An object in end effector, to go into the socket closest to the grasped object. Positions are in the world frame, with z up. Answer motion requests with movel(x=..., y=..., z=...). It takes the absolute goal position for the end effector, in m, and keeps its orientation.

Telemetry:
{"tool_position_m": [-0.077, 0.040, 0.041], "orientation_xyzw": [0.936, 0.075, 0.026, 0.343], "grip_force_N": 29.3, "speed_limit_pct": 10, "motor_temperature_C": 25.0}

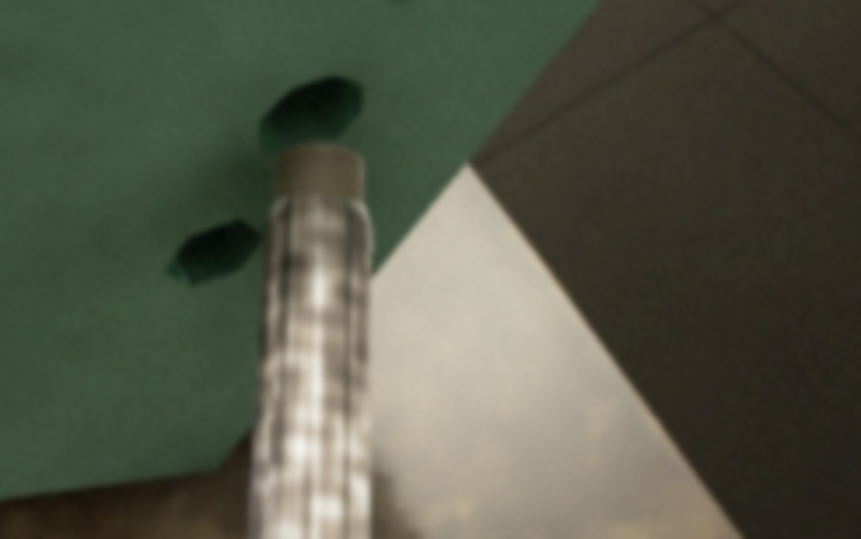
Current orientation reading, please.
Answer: [0.936, 0.075, 0.026, 0.343]
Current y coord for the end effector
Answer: 0.040 m
